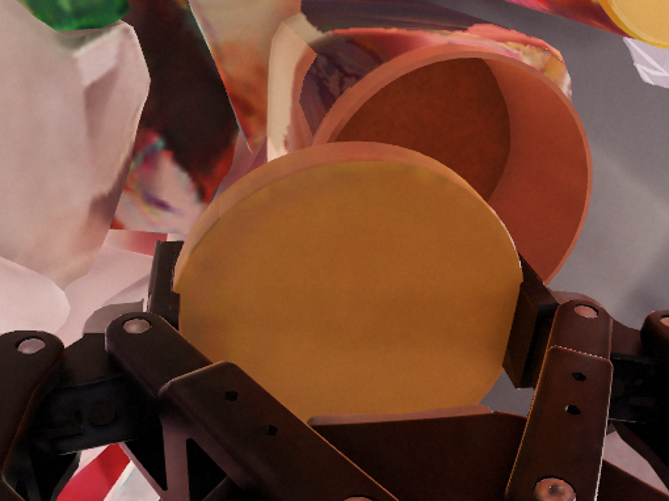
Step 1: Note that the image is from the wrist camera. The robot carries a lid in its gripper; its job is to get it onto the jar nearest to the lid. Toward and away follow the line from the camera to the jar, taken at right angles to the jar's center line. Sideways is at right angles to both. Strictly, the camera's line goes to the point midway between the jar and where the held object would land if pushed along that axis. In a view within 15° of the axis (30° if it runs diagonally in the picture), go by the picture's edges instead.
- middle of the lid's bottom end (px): (344, 309)
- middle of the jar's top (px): (460, 207)
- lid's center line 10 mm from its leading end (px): (352, 333)
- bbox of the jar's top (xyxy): [306, 50, 592, 338]
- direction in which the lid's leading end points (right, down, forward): [-0.03, -0.42, 0.91]
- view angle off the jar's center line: 32 deg
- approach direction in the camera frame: [-0.07, -0.42, 0.90]
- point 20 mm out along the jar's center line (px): (494, 244)
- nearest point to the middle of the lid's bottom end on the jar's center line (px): (476, 224)
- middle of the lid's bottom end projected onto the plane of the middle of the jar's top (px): (336, 288)
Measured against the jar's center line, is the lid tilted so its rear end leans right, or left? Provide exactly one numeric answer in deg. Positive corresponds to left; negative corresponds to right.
2
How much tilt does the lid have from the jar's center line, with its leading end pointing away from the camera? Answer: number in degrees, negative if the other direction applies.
2
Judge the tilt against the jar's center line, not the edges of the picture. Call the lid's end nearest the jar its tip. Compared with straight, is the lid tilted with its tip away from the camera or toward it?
It's tilted with its tip away from the camera.
